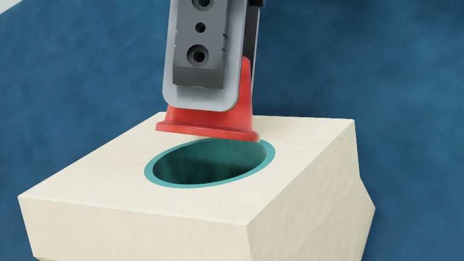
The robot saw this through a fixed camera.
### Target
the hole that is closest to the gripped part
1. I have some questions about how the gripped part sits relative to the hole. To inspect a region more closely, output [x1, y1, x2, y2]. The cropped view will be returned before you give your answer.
[70, 31, 300, 261]
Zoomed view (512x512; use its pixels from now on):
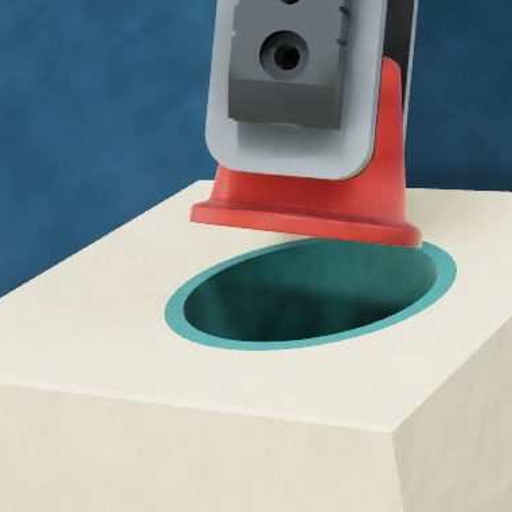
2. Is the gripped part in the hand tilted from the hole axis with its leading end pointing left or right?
Left
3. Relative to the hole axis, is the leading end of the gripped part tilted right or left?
Left
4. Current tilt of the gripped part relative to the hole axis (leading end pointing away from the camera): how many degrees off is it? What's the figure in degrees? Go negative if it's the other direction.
-19
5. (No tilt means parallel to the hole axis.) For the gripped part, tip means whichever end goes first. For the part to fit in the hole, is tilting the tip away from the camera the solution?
Yes
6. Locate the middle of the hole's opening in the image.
[310, 287]
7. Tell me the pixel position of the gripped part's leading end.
[305, 235]
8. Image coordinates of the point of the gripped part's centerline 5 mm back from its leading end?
[309, 200]
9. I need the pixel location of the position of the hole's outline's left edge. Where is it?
[182, 309]
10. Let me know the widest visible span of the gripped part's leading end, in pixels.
233 px
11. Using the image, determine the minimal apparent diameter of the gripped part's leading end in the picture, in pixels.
3 px
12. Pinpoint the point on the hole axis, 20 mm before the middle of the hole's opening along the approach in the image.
[288, 158]
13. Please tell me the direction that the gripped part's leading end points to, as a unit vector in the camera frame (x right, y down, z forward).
[-0.11, 0.99, -0.01]
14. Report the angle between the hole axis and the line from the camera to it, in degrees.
69°
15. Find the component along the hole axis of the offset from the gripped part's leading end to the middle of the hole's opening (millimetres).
8.2 mm
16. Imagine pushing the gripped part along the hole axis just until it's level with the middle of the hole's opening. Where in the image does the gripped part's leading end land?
[314, 287]
